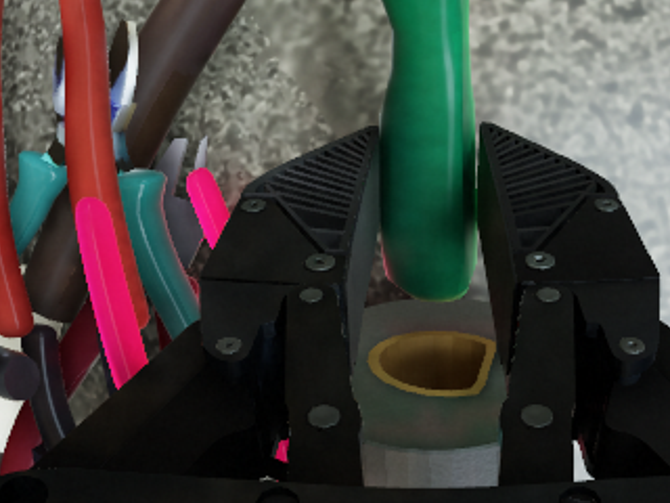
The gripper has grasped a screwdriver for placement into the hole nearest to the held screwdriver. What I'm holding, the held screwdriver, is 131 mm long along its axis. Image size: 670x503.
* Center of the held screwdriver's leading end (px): (435, 291)
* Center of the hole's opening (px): (436, 360)
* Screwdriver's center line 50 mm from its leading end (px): (429, 116)
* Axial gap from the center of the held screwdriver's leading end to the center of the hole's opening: 11.7 mm
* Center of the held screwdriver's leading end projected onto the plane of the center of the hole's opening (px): (435, 328)
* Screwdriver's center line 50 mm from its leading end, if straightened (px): (433, 111)
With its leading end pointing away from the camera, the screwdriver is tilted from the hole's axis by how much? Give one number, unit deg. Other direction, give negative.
5
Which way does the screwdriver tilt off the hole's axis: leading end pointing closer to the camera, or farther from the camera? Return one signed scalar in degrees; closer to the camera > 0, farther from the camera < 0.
-5
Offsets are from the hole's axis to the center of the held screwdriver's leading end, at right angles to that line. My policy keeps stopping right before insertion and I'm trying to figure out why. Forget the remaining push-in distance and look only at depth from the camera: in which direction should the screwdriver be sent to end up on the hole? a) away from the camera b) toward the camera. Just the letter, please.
b
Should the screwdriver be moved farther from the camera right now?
No
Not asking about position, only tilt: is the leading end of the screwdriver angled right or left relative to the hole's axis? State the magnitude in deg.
Right, 1 degree
